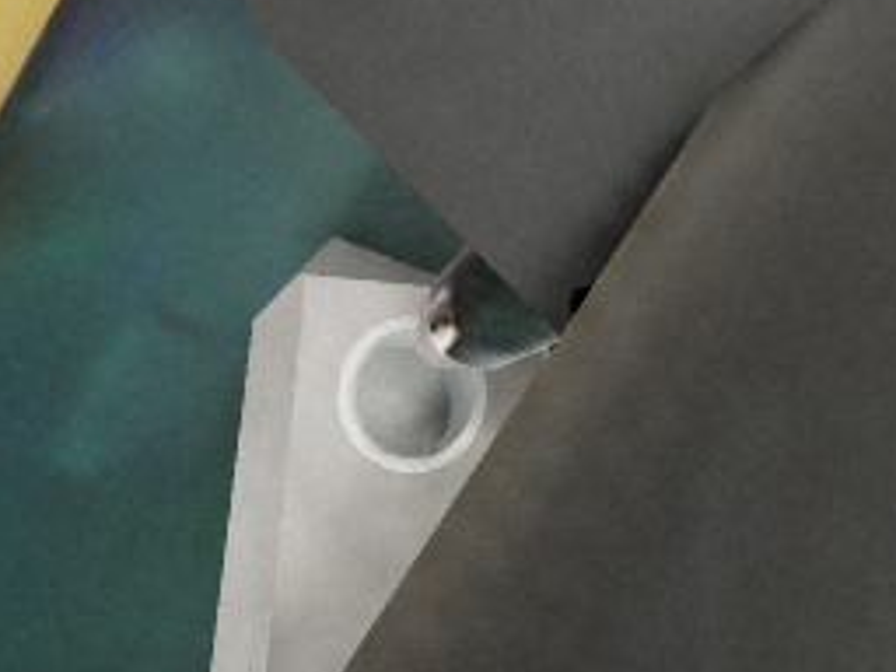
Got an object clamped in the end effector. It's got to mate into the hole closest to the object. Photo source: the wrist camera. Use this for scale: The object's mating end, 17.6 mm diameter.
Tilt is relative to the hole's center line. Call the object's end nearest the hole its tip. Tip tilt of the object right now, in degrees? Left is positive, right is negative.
+10°
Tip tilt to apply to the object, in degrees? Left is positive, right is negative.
-10°
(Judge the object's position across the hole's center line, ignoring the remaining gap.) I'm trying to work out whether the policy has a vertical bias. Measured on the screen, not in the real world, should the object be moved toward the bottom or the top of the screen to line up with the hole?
Bottom
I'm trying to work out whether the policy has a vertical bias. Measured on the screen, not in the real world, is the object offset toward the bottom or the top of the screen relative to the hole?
Top
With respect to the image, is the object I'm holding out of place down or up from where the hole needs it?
up
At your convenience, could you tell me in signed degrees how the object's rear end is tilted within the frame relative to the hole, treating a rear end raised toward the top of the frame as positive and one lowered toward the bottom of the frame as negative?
+9°
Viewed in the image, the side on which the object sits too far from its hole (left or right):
Right
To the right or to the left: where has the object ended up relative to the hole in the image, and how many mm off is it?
To the right, 1.6 mm
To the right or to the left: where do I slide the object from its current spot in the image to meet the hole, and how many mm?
To the left, 1.6 mm
